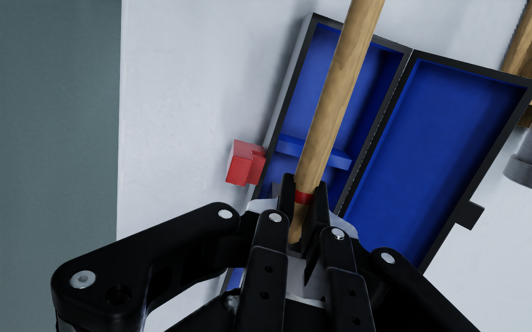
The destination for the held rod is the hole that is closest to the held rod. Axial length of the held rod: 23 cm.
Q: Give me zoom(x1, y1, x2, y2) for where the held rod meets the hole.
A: zoom(230, 130, 350, 250)
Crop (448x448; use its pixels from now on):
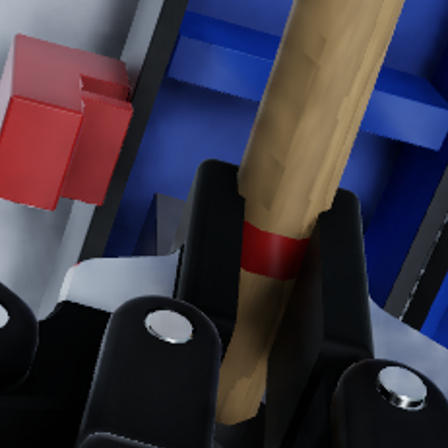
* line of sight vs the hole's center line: 59 degrees
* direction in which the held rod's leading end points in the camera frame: [-0.27, 0.91, 0.32]
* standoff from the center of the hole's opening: 1.2 mm
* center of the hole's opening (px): [242, 422]
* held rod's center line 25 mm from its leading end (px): [265, 243]
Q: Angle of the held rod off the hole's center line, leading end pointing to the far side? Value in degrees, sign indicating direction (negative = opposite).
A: -1
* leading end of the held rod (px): [211, 400]
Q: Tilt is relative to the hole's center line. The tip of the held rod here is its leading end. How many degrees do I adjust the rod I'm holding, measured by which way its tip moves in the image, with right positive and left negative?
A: -3°
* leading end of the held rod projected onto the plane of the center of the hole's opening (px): [208, 407]
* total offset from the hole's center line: 5.1 mm
